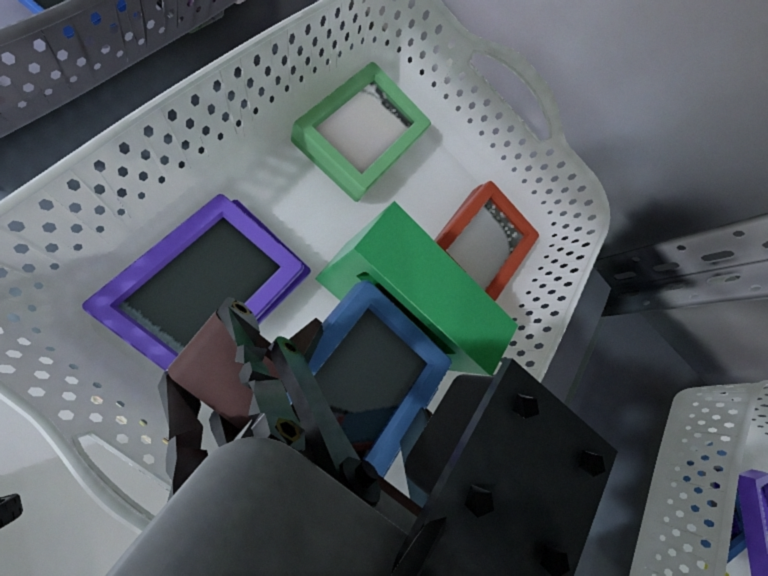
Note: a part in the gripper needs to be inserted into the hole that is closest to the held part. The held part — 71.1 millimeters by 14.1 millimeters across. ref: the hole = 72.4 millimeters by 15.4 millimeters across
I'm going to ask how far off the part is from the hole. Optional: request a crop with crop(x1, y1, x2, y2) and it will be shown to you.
crop(310, 240, 530, 460)
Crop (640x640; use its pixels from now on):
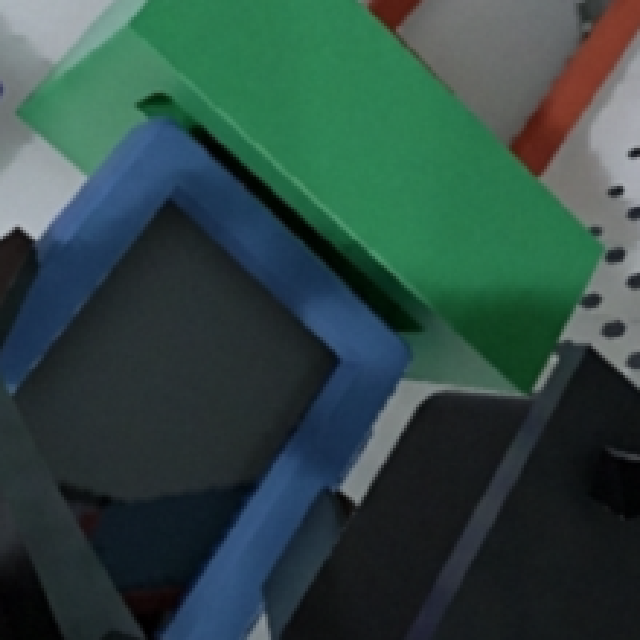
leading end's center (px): [284, 237]
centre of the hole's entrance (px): [282, 219]
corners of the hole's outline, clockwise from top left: [133, 104], [161, 89], [429, 333], [384, 330]
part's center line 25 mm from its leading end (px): [209, 340]
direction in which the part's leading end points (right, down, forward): [0.58, -0.73, 0.37]
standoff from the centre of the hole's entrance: 3.4 mm
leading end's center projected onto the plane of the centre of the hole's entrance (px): [293, 223]
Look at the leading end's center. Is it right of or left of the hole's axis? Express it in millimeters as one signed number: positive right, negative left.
2.2
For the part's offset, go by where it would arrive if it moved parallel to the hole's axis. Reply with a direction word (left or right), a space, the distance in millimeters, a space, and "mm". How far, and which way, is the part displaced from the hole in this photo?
right 2.2 mm
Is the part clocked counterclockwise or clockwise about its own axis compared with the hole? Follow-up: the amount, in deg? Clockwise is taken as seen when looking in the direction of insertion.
2° clockwise
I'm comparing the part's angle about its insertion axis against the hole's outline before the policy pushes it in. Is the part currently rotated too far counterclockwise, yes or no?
No.
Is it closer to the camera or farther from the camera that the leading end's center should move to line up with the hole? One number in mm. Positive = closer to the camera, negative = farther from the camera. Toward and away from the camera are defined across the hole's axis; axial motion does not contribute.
-1.6
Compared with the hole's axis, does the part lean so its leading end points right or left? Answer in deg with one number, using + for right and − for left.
1
